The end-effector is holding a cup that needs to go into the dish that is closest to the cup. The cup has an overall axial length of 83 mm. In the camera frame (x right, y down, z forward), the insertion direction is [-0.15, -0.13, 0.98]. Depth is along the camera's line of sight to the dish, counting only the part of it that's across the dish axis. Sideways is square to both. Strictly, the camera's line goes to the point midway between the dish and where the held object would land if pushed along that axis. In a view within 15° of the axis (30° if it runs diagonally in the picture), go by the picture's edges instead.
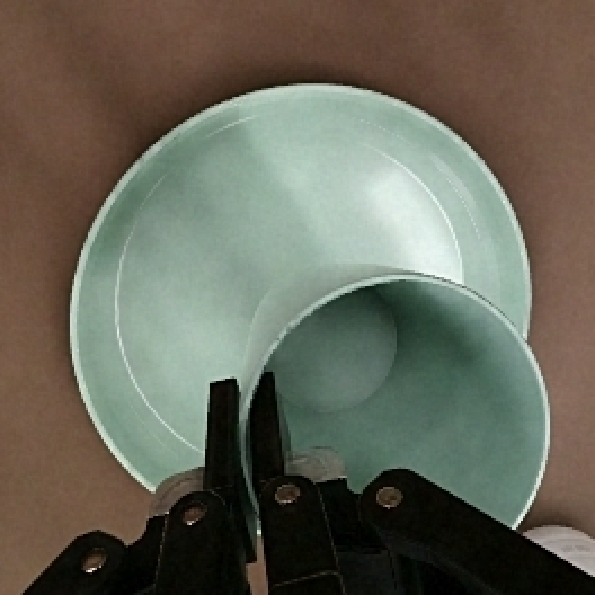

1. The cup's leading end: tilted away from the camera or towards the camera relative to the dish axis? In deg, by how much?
Away, 7 degrees

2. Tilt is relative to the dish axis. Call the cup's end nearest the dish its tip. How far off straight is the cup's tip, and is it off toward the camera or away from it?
7°, away from the camera

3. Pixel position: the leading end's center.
(327, 339)

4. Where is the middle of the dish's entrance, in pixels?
(312, 320)

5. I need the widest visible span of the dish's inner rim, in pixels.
458 px

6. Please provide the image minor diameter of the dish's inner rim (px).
426 px

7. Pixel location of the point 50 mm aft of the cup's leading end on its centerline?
(362, 386)

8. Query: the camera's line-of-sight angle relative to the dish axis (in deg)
24 degrees

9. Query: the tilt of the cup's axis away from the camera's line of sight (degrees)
19 degrees

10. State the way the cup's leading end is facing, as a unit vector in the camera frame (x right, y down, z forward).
[-0.12, 0.00, 0.99]

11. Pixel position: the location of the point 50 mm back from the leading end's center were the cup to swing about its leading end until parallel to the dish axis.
(367, 409)

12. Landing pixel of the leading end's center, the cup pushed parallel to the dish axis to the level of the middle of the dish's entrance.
(314, 317)
